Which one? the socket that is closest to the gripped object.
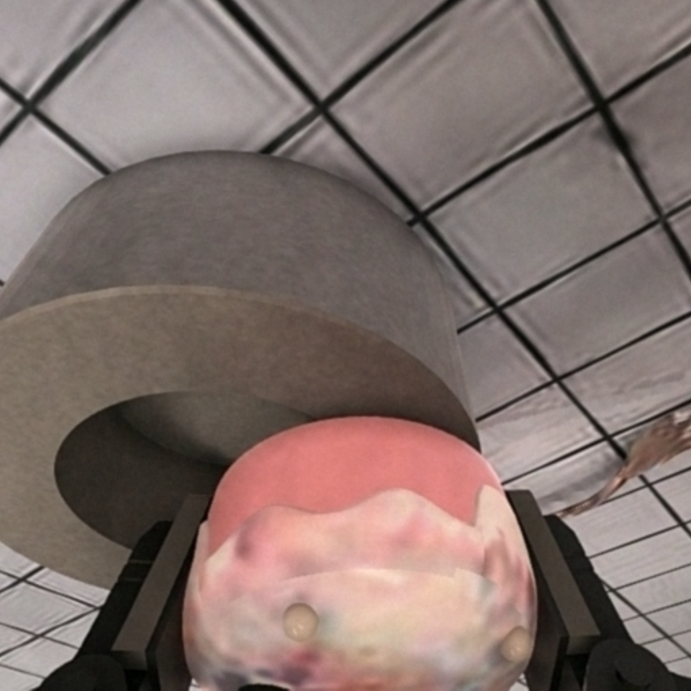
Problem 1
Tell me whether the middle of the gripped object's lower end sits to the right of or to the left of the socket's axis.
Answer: Right
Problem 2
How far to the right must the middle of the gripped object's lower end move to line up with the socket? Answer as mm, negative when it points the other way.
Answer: -31.3
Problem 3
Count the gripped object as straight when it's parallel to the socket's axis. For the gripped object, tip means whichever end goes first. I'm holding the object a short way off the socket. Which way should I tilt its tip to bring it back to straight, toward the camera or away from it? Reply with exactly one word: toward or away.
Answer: toward
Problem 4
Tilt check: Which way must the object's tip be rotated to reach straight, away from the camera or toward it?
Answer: The tip must be rotated 5° toward the camera.
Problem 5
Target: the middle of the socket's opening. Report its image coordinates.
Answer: x=219, y=494
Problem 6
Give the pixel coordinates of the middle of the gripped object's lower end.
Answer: x=359, y=510
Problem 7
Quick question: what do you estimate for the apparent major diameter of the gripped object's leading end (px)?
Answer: 280 px
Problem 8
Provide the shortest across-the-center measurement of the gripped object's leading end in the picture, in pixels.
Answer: 173 px
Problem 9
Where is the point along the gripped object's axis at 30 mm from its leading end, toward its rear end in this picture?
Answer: x=362, y=653
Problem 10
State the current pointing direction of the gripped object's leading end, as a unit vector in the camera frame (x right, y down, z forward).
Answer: [-0.04, -0.57, 0.82]
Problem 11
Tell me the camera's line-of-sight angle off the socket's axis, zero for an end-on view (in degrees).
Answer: 58 degrees
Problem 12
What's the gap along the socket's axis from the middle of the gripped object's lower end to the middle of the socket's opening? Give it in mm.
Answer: 3.1 mm
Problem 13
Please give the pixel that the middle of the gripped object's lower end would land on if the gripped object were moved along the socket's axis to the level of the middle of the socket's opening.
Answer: x=359, y=498
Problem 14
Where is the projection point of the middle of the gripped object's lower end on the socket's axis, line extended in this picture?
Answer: x=217, y=507
